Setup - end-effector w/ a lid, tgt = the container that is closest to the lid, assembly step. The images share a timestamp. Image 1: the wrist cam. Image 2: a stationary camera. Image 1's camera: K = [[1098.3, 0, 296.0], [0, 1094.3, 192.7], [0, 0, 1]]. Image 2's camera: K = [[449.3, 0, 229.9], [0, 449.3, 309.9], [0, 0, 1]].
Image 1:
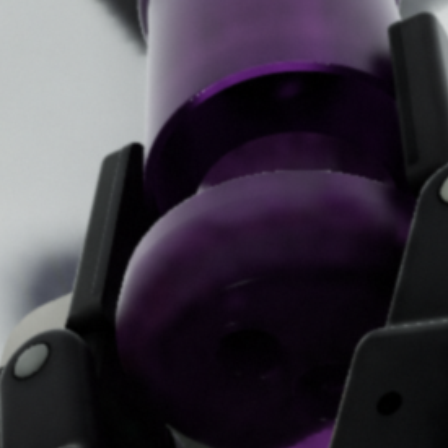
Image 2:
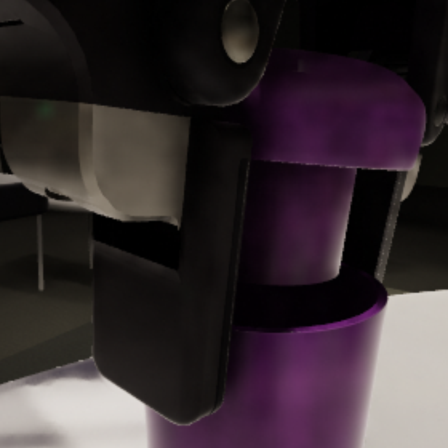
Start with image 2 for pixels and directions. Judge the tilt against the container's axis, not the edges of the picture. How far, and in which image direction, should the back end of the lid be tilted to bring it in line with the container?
4° to the left
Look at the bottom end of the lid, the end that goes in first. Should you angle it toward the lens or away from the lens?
away
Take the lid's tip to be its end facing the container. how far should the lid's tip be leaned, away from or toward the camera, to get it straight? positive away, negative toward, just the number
+2°
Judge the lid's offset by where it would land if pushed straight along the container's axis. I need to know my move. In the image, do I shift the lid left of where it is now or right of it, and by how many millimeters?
Right of it, 1.1 mm
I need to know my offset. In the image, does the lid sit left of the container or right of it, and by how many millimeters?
Left of it, 1.1 mm
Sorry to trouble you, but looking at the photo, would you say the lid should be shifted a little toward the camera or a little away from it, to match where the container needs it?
toward
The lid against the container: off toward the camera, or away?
away
